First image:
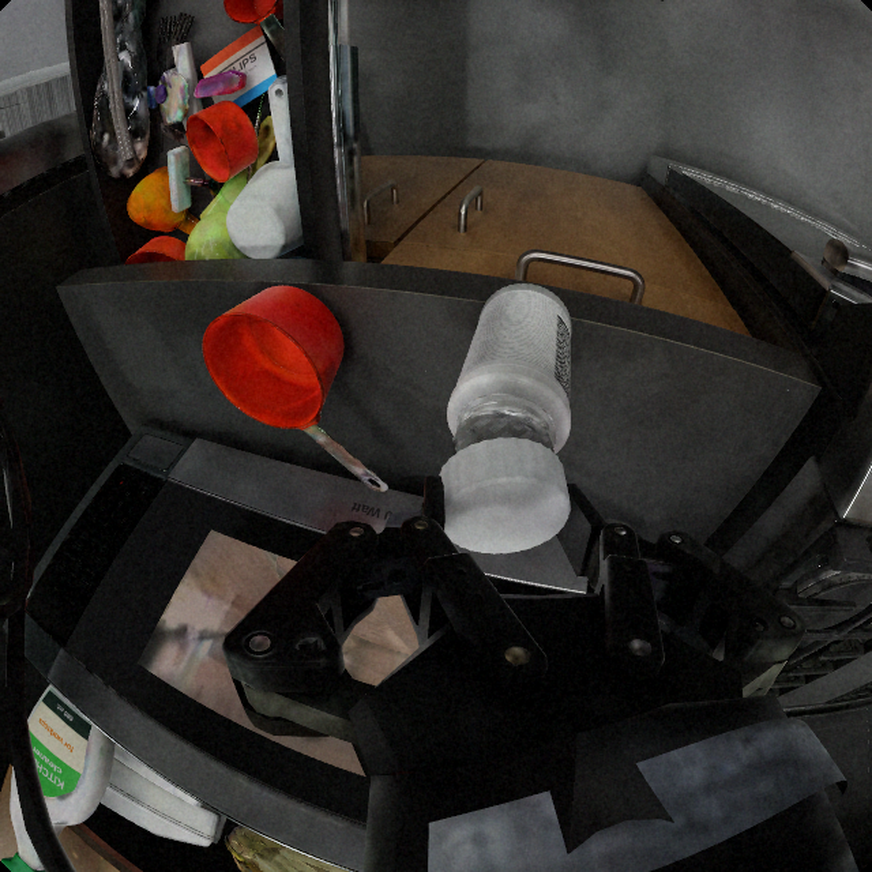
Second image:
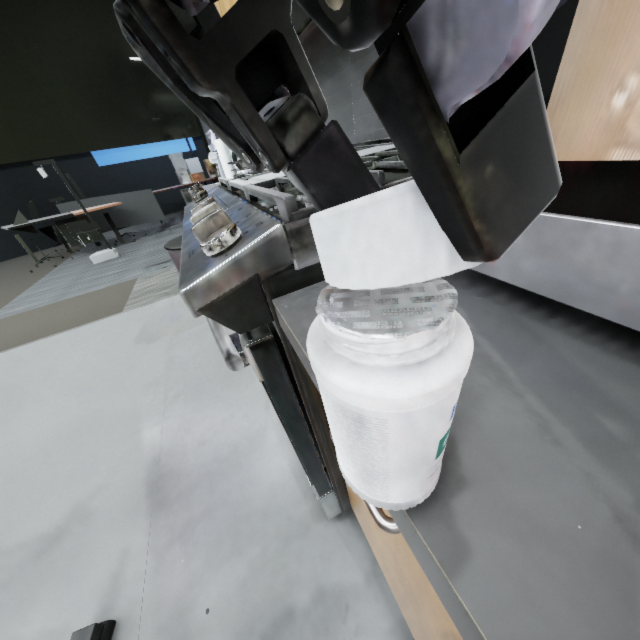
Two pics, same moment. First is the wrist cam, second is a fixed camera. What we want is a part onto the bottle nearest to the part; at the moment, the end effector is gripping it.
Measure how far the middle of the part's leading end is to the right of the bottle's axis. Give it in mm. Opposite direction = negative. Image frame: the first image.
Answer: 2.0

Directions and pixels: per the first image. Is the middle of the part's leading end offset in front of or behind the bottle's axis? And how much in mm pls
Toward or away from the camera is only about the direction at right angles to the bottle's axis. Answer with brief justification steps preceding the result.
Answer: The first image: leading end at x=501, y=482, bottle at x=502, y=449
The second image: leading end at x=407, y=255, bottle at x=381, y=293
Let g be the gap along the axis, d the offset away from the first image's camera, and s the offset to the right in the first image
s ≈ 2.0 mm
In the first image it looks 13.2 mm out along the axis: 0.74 g + 0.68 d - 0.01 s = 13.2
In the second image it looks 7.7 mm across the axis (right is positive): 0.81 d - 0.59 s = 7.7
Solving: g = 7.8 mm, d = 11.0 mm
Final answer: behind, 11.0 mm

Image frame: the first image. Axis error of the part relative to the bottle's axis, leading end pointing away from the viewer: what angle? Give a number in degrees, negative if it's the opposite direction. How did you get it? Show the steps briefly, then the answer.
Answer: Leading end at x=501, y=482
10 mm back along its center line: x=503, y=502
If it were straight, that would be at x=497, y=502
The difference has a component of 0.6 px toward the viewer
At about 1.5 px/mm, that's 0.6 / 1.5 = 0.4 mm
Its rear end leans asin(0.4 / 10) = 2° that way, so its leading end points away from the viewer
Final answer: 2

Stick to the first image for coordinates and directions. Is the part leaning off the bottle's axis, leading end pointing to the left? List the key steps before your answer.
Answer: Leading end at x=501, y=482
10 mm back along its center line: x=503, y=502
If it were straight, that would be at x=497, y=502
The difference has a component of 6.2 px to the right
At about 2.57 px/mm, that's 6.2 / 2.57 = 2.4 mm
Its rear end leans asin(2.4 / 10) = 14° that way, so its leading end points to the left
Final answer: yes
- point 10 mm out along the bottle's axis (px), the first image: x=498, y=468
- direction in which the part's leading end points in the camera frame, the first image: [0.01, -0.70, 0.72]
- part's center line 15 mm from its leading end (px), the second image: x=398, y=203
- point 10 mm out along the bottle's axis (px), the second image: x=380, y=262
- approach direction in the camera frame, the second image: [0.16, 0.80, 0.58]
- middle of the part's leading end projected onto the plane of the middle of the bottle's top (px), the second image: x=406, y=279
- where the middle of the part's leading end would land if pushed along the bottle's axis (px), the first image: x=504, y=467

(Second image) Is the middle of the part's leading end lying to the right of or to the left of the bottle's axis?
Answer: right

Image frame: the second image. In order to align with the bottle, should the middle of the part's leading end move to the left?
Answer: yes
